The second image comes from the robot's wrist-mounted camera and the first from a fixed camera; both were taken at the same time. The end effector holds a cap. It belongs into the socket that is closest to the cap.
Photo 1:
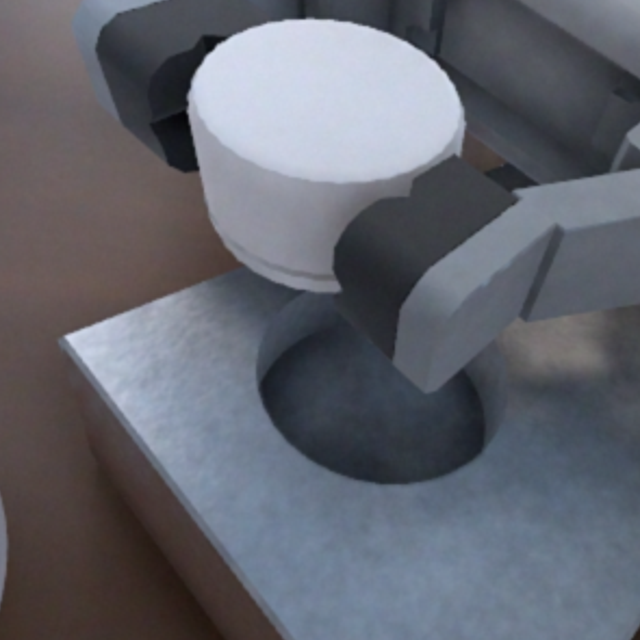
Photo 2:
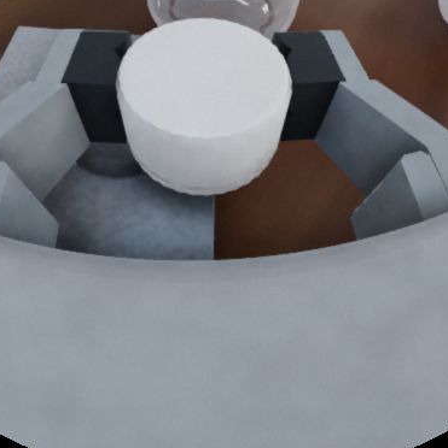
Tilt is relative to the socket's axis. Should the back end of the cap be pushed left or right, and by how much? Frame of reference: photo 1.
Right, 5.8°

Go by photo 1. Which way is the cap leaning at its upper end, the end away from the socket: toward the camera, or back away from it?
Toward the camera

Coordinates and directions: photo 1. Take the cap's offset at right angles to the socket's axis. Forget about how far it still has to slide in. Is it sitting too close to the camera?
No

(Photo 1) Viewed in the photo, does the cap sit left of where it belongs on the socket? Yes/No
Yes
